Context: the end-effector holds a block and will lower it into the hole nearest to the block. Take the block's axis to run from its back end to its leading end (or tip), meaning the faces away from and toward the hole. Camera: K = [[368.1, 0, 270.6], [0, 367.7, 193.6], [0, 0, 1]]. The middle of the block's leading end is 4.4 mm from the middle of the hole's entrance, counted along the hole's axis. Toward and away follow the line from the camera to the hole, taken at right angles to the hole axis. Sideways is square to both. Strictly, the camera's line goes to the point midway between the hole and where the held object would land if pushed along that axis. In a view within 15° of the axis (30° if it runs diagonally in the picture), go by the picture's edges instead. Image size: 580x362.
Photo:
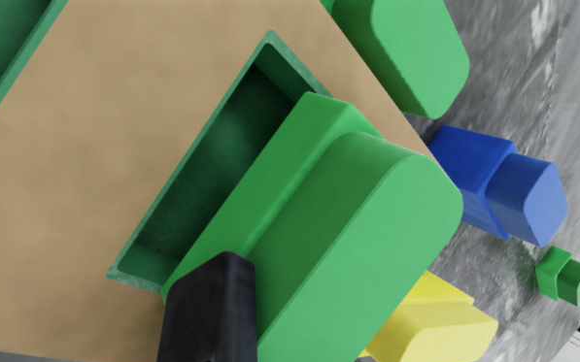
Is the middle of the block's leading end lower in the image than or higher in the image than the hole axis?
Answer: lower
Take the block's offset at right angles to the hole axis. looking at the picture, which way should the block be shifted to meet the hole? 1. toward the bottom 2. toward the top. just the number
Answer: 2
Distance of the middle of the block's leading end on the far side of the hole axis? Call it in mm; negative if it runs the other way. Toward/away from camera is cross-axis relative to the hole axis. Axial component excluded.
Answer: 12.7
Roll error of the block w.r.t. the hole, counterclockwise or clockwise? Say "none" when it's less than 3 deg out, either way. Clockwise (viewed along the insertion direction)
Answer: none
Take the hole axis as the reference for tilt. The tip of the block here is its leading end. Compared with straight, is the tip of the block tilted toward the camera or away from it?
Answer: The tip is tilted 5° away from the camera.
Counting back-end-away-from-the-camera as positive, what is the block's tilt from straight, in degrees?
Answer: -5 degrees
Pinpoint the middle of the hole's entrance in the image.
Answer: (239, 185)
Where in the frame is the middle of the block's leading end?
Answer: (273, 219)
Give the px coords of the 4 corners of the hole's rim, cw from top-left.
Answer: (267, 40), (340, 117), (217, 302), (114, 269)
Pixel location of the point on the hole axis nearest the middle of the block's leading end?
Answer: (247, 191)
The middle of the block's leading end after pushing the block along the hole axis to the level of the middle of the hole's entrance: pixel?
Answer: (265, 212)
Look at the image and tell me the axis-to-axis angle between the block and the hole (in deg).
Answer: 7 deg
